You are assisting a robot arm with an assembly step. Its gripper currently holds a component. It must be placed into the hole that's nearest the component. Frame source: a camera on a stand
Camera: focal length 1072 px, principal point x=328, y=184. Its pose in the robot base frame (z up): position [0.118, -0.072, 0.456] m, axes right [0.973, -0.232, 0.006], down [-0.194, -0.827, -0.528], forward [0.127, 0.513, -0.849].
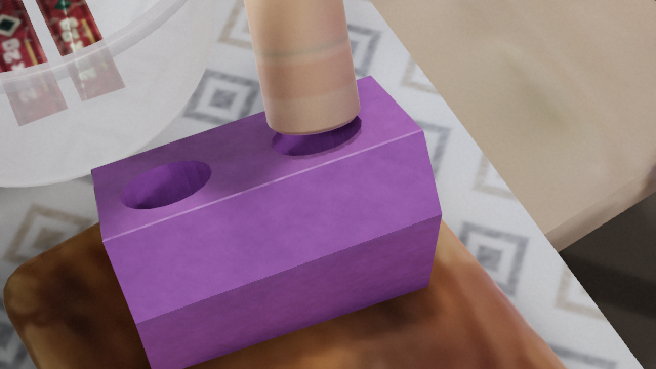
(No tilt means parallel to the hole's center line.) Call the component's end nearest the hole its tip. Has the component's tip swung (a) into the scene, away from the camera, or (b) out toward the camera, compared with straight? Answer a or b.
b
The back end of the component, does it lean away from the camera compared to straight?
Yes
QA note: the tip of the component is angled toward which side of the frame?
Left
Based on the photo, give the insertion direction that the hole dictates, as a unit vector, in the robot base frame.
[0.12, -0.53, -0.84]
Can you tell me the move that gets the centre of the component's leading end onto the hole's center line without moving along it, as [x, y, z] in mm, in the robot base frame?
[-0.1, 6.8, -4.3]
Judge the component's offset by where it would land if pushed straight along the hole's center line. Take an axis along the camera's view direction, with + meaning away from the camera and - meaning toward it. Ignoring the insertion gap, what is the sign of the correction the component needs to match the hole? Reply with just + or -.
+
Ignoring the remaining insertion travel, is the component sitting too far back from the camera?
No.
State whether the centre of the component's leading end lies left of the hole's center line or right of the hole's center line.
Right
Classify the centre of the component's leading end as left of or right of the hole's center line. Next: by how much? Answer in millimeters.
Right, 1 mm
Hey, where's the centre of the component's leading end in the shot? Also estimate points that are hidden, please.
x=315, y=121
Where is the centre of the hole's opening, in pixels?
x=316, y=132
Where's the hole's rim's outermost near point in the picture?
x=321, y=152
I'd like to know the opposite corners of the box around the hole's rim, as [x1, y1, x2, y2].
[271, 111, 361, 155]
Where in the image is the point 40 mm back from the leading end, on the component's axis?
x=297, y=22
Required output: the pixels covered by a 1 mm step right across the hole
2.5
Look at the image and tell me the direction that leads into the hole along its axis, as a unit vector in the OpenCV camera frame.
[0.24, 0.86, 0.46]
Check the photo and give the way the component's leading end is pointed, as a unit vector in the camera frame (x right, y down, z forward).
[0.16, 0.92, 0.35]
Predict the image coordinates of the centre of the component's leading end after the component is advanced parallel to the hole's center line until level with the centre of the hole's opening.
x=320, y=140
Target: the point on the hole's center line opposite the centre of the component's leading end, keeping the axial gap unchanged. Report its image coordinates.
x=311, y=114
